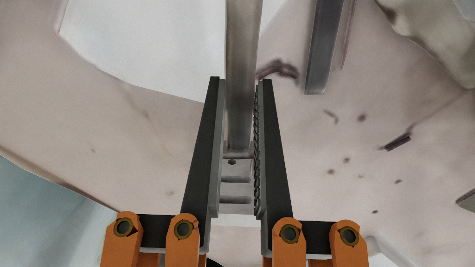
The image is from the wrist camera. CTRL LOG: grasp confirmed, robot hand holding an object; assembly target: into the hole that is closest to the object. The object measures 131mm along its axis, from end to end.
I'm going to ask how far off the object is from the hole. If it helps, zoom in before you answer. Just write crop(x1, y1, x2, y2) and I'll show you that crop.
crop(140, 20, 310, 190)
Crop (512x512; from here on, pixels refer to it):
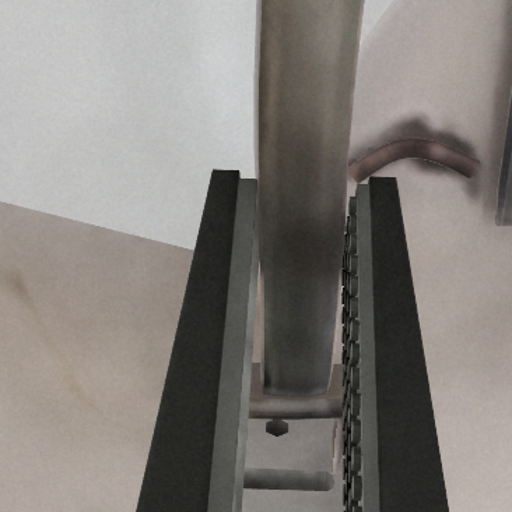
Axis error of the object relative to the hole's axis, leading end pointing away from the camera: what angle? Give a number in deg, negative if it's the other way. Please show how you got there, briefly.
If it were straight, the object would be seen about 42° from end-on
It's seen about 36° from end-on
Its tail end leans 42 - 36 = 6° toward the camera, so its leading end points away from the camera
Final answer: 6
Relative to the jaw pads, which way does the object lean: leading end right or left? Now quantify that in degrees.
0°
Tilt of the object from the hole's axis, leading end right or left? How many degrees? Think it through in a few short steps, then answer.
Leading end at (286, 471)
50 mm back along its center line: (291, 323)
If it were straight, that would be at (297, 308)
The difference has a component of 5.1 px left
At about 4.9 px/mm, that's 5.1 / 4.9 = 1.0 mm
Its tail end leans asin(1.0 / 50) = 1° that way, so its leading end points right
Final answer: 1° right
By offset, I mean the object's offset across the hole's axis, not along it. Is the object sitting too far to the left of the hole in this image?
No
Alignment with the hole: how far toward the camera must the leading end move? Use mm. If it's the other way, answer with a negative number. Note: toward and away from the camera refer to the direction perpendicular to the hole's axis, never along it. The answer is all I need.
0.1
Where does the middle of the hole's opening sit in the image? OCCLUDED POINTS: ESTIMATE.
(274, 479)
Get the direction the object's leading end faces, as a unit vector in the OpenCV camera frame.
[-0.03, 0.72, 0.69]
